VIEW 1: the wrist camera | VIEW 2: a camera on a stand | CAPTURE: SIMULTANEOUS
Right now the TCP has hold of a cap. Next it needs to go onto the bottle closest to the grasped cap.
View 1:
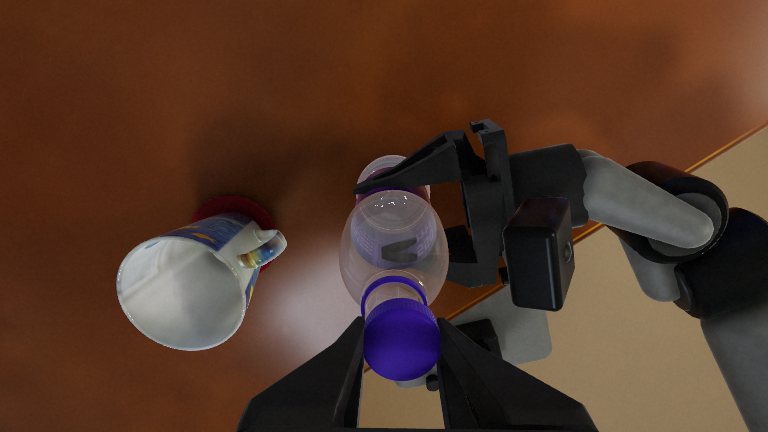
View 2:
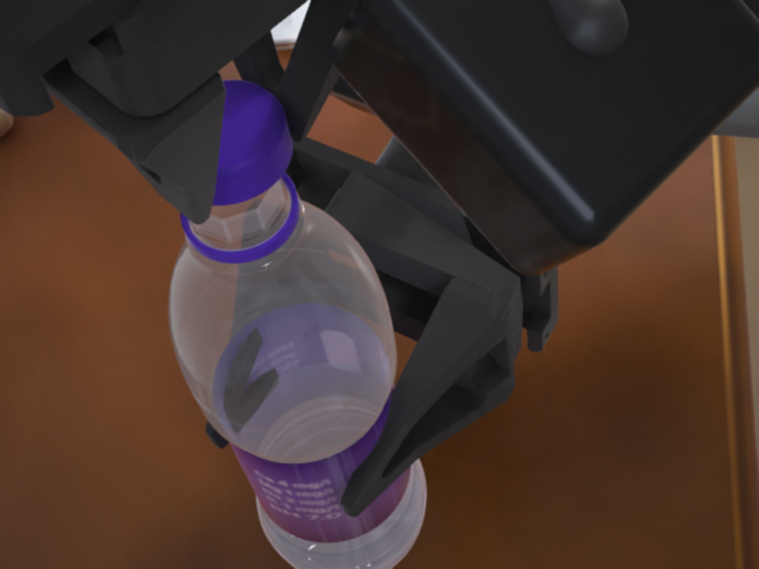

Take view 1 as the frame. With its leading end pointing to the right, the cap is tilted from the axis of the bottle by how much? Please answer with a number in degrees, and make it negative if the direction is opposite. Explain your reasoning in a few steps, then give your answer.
Leading end at x=400, y=331
10 mm back along its center line: x=401, y=346
If it were straight, that would be at x=401, y=347
The difference has a component of 0.5 px to the right
At about 2.7 px/mm, that's 0.5 / 2.7 = 0.2 mm
Its rear end leans asin(0.2 / 10) = 1° that way, so its leading end points to the left
=> -1
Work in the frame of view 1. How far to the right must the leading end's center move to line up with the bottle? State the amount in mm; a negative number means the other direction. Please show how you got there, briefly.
Leading end at x=400, y=331, bottle at x=394, y=322
Gap along the axis ≈ 6.6 mm
Pushed straight on, it lands at x=400, y=322
Its miss has a component of 6.2 px to the right
Scale that way ≈ 2.44 px/mm
Offset = 6.2 / 2.44 = 2.5 mm
=> -2.5
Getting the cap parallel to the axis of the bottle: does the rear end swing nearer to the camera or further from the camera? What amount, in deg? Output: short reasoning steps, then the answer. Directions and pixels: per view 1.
If it were straight, the cap would be seen about 35° from end-on
It's seen about 31° from end-on
Its rear end leans 35 - 31 = 4° nearer to the camera, so its leading end points further from the camera
=> 4° further
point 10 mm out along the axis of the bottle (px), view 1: x=394, y=337
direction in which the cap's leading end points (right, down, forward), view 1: [0.00, -0.25, 0.97]
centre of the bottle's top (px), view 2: x=229, y=181
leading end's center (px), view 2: x=230, y=157
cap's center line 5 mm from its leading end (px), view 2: x=225, y=142
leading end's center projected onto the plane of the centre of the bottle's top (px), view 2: x=236, y=174
